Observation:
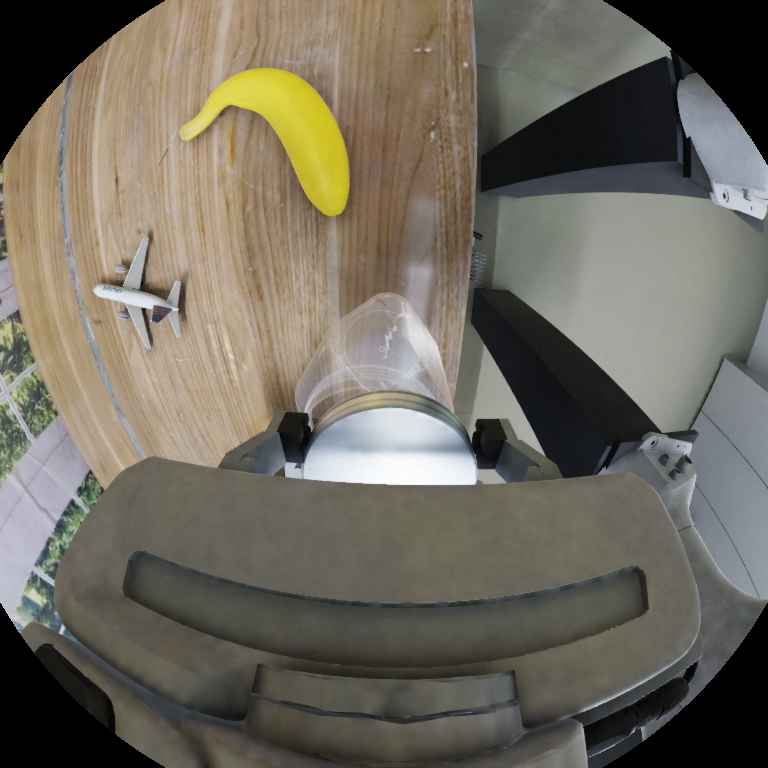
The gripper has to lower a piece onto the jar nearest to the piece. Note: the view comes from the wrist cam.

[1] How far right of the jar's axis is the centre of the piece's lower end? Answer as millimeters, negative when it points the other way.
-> 11.1
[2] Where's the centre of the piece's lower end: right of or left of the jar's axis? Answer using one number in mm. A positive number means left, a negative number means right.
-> -11.1
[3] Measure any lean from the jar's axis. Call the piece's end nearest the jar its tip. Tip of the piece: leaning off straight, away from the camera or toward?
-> Away
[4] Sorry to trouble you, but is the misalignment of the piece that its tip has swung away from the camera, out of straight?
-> Yes
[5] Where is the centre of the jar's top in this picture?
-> [369, 447]
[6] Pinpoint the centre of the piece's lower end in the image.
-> [389, 466]
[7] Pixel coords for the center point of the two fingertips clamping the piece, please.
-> [392, 426]
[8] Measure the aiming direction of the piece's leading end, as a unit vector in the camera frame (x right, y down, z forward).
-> [0.02, -0.36, 0.93]
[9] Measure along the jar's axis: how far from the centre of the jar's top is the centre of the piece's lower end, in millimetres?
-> 13.2 mm
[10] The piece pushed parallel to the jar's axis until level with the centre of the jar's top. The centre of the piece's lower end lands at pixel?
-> [390, 448]
